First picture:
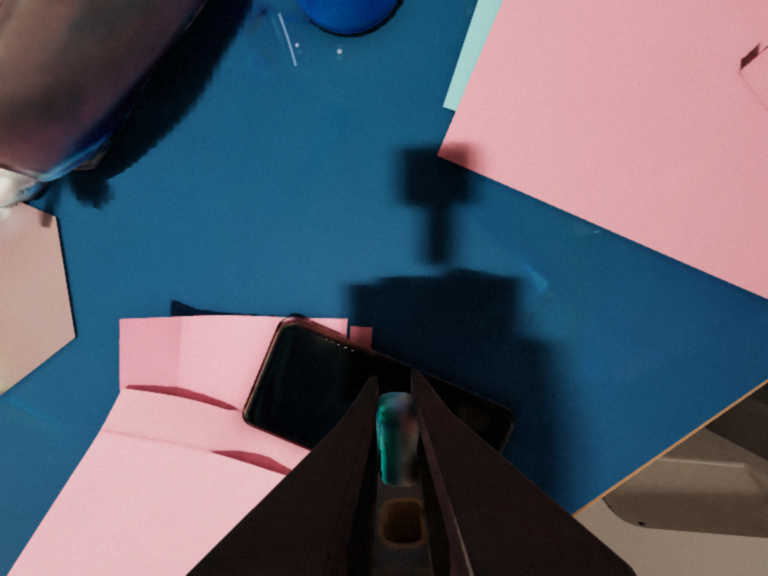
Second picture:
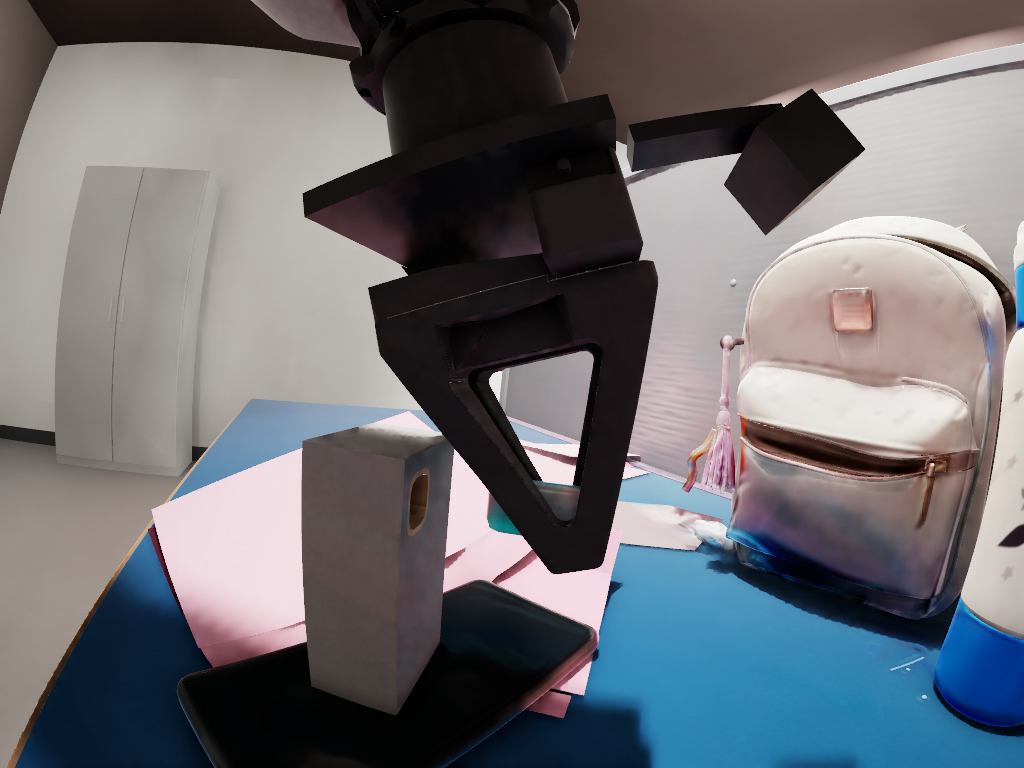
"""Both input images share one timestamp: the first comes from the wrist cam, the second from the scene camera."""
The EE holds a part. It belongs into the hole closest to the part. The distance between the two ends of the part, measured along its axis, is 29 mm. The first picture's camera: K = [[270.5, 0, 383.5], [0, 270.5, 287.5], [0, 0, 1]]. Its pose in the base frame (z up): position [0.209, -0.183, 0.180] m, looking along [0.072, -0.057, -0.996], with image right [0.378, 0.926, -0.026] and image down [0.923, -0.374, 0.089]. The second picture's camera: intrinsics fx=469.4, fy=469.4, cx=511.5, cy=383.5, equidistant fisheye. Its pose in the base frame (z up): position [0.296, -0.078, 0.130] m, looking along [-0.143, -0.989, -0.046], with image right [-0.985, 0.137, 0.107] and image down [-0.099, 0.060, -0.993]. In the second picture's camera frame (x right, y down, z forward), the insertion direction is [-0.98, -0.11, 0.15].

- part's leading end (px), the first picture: [399, 474]
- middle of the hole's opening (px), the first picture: [403, 520]
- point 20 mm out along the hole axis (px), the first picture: [398, 471]
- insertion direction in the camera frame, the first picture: [0.09, 0.99, 0.09]
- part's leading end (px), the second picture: [490, 502]
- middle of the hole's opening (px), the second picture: [418, 501]
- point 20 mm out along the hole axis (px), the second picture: [483, 512]
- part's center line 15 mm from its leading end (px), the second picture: [541, 509]
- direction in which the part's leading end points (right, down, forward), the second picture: [-0.97, -0.10, 0.20]
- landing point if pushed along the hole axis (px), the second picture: [419, 490]
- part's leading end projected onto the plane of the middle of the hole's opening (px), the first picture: [404, 530]
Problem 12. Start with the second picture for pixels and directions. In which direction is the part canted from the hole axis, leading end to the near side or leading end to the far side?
far side
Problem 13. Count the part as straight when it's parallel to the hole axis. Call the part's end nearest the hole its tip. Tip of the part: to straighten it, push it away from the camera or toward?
Toward
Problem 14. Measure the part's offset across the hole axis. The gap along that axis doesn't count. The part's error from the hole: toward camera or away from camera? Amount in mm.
Toward camera, 1.5 mm.
